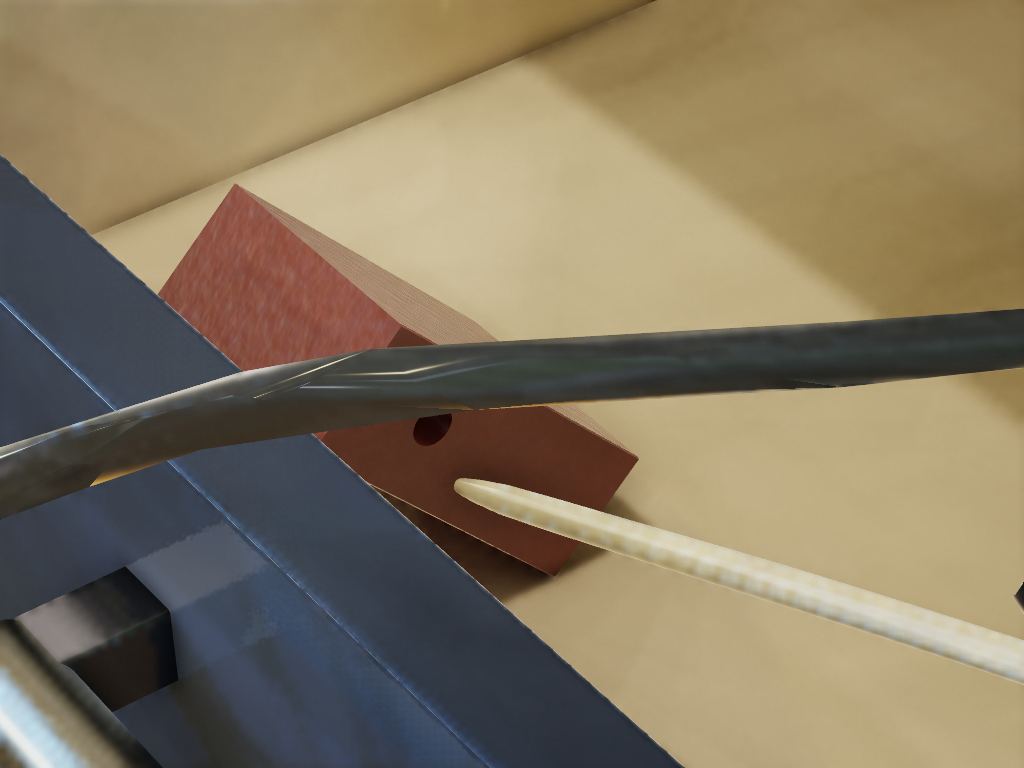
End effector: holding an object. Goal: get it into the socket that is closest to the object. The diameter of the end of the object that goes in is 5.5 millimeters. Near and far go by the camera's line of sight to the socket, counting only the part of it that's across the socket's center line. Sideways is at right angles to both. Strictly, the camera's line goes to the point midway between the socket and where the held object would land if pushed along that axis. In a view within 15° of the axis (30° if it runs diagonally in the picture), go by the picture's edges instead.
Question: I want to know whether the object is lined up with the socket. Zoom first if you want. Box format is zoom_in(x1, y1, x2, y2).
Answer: zoom_in(260, 390, 530, 660)
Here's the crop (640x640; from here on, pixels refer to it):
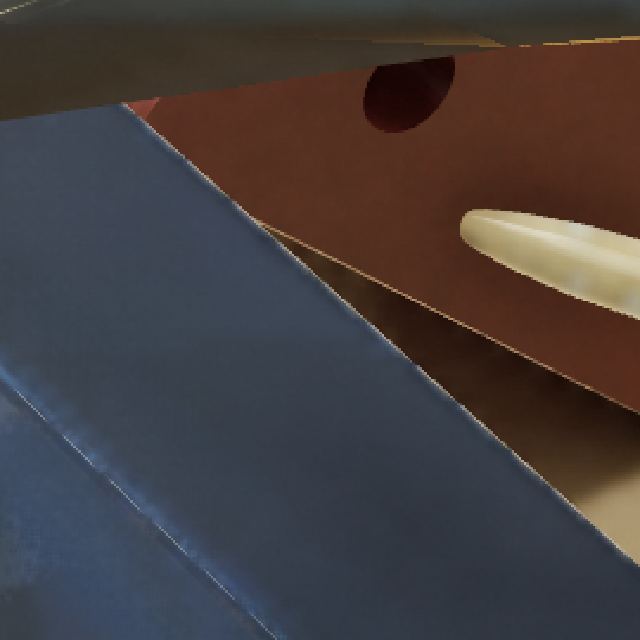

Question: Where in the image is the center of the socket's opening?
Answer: [409, 85]

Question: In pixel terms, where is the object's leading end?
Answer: [470, 225]

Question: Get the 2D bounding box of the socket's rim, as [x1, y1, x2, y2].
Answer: [363, 37, 455, 132]

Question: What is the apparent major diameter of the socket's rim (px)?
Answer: 110

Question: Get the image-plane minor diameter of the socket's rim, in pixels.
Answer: 73

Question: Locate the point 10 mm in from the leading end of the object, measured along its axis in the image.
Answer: [541, 248]

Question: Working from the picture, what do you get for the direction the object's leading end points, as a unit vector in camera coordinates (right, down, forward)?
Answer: [-0.52, -0.14, 0.84]

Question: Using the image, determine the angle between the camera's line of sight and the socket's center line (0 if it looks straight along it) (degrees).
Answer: 48.1

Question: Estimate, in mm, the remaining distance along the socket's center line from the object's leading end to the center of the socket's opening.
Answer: 7 mm

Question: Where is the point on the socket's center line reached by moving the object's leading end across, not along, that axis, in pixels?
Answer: [464, 133]

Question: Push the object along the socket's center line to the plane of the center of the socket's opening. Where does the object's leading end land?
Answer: [415, 176]

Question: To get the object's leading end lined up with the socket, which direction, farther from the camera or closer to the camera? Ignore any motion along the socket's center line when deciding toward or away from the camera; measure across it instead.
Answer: Closer

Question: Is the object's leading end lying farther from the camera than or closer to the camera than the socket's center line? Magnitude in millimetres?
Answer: 7 mm farther

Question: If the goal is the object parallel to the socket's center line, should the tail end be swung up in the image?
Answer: No

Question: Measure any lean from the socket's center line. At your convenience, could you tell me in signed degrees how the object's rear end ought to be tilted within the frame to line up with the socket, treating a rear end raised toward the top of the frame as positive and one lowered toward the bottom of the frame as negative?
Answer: -12.6°

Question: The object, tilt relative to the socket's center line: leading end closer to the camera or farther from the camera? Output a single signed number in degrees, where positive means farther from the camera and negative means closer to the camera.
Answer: +18.9

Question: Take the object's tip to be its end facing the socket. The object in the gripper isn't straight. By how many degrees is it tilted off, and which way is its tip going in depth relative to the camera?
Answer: 18.9°, tip away from the camera
